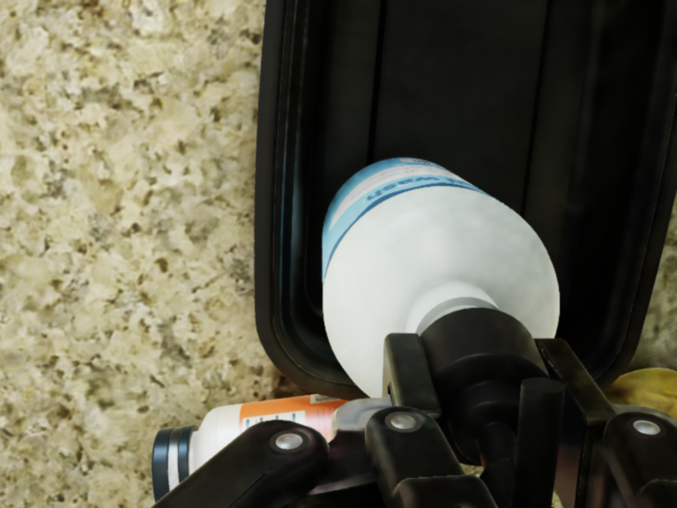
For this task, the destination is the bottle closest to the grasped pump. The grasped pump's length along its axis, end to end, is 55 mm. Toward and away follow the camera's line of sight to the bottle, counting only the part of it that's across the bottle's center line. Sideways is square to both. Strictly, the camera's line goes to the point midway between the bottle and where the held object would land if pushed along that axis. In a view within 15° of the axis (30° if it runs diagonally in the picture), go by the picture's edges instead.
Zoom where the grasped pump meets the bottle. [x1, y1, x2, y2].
[290, 198, 600, 508]
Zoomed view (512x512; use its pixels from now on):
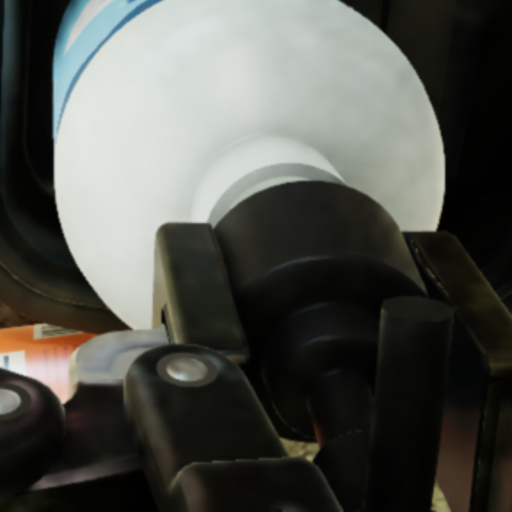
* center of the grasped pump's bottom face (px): (302, 268)
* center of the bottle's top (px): (286, 244)
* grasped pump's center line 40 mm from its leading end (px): (363, 479)
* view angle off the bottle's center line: 21.0 deg
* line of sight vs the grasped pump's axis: 34.4 deg
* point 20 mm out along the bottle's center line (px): (316, 294)
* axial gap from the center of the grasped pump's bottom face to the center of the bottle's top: 11.4 mm
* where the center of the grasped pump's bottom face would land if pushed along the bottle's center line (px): (286, 242)
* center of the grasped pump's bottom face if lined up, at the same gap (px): (302, 271)
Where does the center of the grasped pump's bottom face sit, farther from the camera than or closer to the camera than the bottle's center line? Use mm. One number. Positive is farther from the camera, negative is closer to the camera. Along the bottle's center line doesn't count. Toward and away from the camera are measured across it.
-0.4
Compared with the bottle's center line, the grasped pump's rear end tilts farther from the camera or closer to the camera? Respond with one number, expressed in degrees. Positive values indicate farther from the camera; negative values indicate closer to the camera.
+11.2
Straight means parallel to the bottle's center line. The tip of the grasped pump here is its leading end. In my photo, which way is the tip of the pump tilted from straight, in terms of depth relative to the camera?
Toward the camera
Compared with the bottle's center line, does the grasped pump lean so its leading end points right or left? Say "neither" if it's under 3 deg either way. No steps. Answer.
right
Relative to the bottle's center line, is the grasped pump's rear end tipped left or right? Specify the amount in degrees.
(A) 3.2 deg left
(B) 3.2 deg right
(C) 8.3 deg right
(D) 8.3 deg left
D
